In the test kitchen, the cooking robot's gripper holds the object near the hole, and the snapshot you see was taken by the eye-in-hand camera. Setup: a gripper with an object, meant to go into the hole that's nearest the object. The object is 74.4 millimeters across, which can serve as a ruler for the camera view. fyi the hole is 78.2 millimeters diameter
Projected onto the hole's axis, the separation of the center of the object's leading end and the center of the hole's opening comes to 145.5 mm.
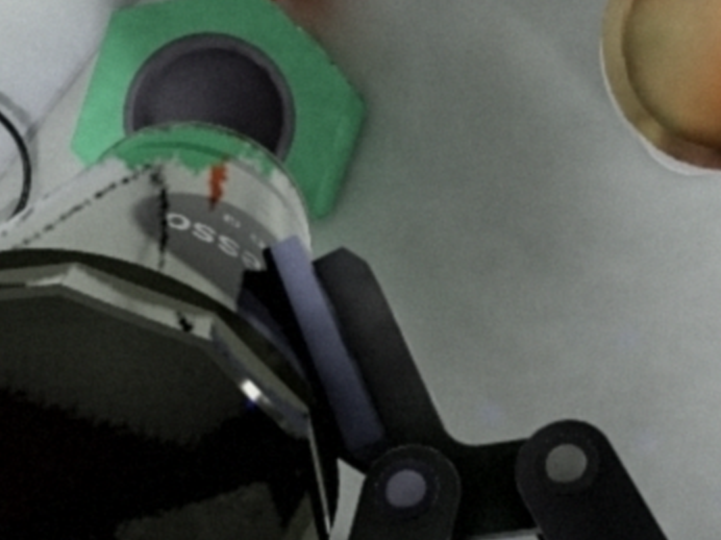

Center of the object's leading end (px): [188, 241]
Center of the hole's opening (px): [208, 118]
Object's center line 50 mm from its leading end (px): [161, 302]
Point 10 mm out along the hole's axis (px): [207, 119]
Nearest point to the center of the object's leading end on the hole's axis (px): [175, 130]
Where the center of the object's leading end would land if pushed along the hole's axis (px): [216, 185]
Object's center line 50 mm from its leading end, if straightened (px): [168, 282]
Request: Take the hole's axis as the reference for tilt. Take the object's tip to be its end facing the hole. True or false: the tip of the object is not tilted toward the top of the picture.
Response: False
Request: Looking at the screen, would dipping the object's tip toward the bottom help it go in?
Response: Yes
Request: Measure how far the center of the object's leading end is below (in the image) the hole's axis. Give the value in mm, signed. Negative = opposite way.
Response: 34.1
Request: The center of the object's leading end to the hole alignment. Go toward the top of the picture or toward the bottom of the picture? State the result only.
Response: Up
